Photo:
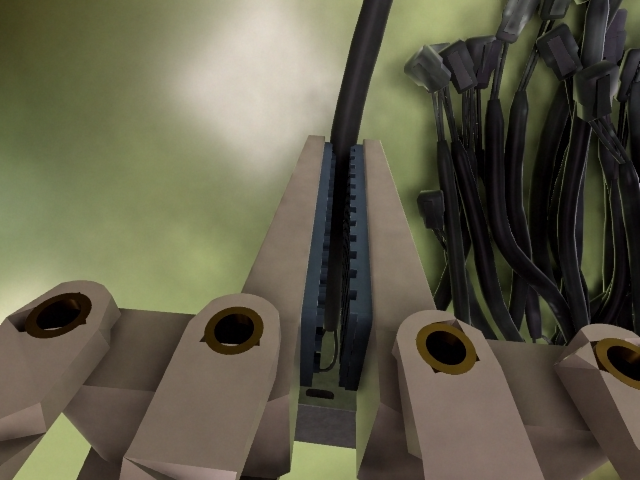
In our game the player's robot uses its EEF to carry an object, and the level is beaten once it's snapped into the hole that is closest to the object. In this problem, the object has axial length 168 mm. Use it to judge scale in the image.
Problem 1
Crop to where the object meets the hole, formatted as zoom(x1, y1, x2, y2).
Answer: zoom(250, 300, 370, 420)
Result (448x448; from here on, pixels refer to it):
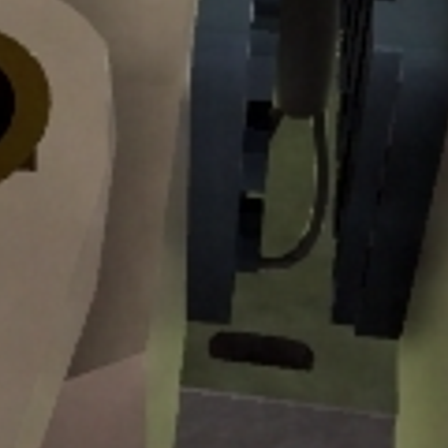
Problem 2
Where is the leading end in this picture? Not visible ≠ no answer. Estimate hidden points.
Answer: (266, 268)
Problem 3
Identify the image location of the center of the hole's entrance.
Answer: (261, 349)
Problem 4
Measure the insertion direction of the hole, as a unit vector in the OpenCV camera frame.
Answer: [-0.11, 0.87, 0.48]
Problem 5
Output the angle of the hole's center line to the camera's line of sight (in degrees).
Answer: 38 degrees
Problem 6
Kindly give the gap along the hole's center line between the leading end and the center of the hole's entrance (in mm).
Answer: 12.3 mm
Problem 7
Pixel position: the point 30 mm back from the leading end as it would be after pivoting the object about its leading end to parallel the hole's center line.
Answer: (304, 39)
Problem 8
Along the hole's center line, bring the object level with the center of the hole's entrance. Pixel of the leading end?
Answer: (253, 348)
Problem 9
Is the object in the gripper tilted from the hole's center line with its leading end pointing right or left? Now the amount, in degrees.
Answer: 0 degrees
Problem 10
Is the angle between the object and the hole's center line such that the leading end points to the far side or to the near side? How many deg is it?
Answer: far side, 3 degrees
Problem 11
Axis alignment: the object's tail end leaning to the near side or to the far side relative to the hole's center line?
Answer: near side
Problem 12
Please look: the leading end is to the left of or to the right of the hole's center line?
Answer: left
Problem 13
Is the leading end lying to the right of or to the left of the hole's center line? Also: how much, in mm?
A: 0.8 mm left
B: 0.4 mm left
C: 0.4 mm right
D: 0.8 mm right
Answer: A
